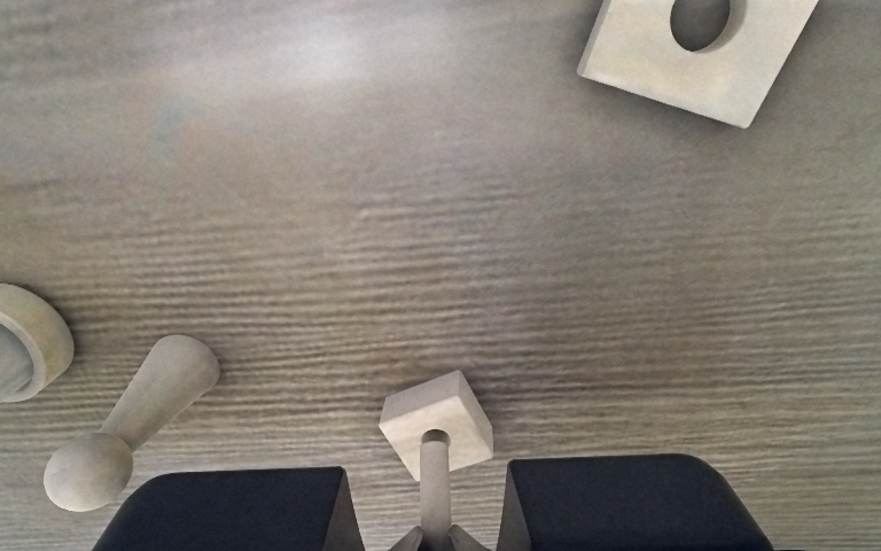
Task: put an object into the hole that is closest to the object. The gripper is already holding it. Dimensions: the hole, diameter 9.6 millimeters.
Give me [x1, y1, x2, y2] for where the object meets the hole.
[300, 271, 580, 551]
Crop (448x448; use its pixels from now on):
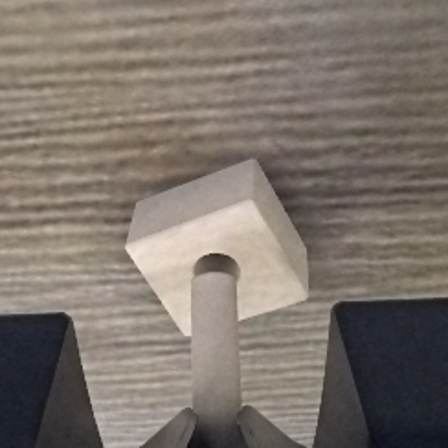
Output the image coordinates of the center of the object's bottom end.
(213, 278)
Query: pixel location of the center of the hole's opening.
(217, 272)
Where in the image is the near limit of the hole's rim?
(218, 254)
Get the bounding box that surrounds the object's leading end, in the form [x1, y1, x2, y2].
[190, 270, 236, 286]
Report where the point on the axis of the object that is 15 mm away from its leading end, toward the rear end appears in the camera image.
(215, 360)
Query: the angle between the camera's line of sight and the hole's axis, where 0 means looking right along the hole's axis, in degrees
43
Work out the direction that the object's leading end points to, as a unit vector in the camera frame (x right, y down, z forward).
[-0.03, -0.79, 0.62]
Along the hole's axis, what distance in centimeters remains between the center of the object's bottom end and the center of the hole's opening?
1.17 cm
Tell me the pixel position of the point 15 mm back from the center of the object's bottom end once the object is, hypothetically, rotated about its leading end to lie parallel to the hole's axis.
(207, 340)
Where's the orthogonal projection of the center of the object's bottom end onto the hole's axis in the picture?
(212, 314)
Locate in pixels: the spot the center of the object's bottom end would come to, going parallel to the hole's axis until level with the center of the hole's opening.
(217, 238)
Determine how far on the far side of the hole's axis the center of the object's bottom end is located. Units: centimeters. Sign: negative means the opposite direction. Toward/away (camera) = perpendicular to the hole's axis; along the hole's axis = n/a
-0.93
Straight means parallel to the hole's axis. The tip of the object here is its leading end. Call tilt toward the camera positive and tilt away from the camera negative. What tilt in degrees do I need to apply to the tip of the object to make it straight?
-26°
